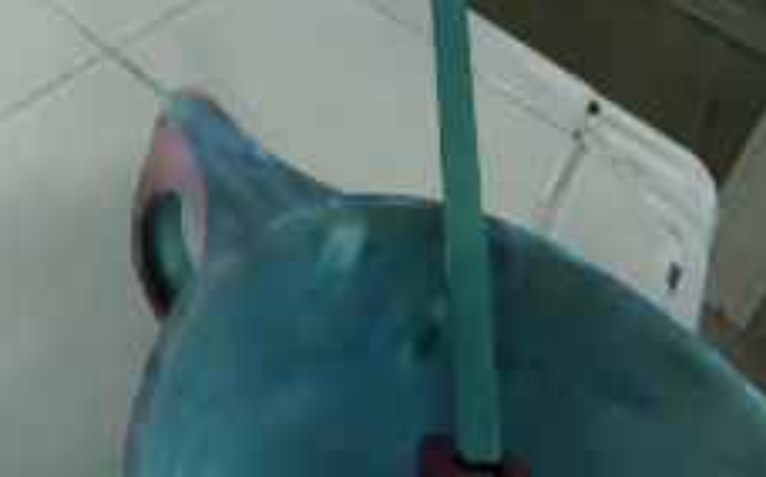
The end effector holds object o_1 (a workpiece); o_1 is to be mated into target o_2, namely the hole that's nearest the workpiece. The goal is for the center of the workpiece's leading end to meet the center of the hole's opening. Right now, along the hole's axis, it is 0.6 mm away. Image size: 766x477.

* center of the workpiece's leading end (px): (480, 460)
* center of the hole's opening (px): (478, 465)
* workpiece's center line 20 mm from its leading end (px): (465, 258)
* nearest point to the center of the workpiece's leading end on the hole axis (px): (479, 459)

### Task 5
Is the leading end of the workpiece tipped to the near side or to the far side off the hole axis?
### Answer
near side

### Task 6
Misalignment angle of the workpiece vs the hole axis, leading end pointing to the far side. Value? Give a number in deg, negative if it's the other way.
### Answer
-8

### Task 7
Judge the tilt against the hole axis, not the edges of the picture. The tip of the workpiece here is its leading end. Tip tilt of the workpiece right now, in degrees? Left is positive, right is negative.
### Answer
-12°

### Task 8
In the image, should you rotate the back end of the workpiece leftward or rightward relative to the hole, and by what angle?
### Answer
Rightward, 12°

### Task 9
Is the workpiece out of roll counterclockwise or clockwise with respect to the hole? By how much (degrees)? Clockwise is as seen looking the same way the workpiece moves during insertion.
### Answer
Can't tell exactly from this view: somewhere between 23 deg clockwise and 11 deg counterclockwise. A closer look or another angle would help.

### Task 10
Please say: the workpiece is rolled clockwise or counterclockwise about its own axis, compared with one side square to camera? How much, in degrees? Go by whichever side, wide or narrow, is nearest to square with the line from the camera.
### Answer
Can't tell exactly from this view: somewhere between 3 deg counterclockwise and 37 deg counterclockwise. I'd look again from closer, or from another side.
